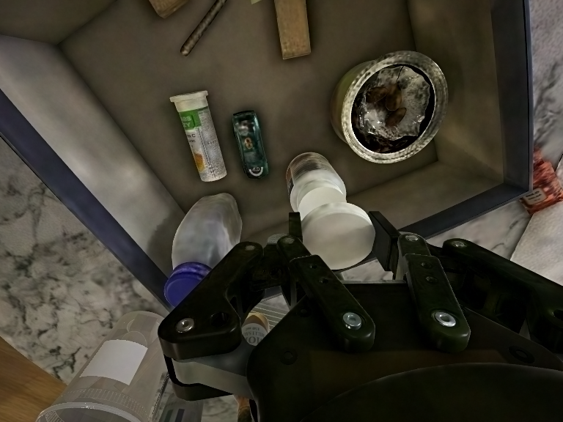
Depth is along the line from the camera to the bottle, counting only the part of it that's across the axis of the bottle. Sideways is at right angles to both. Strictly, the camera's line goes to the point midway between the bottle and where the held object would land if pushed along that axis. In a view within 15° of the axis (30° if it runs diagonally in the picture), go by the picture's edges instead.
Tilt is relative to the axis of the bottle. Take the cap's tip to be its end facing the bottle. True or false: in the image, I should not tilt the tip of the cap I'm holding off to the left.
False
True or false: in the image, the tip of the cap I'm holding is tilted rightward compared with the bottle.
True
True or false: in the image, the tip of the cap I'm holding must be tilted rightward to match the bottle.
False
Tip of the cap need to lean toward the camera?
No
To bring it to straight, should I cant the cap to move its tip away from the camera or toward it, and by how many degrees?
Tip away from the camera, 6°
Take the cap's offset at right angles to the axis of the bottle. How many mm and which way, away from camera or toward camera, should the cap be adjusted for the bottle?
9 mm away from the camera.
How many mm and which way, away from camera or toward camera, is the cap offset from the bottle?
9 mm toward the camera.
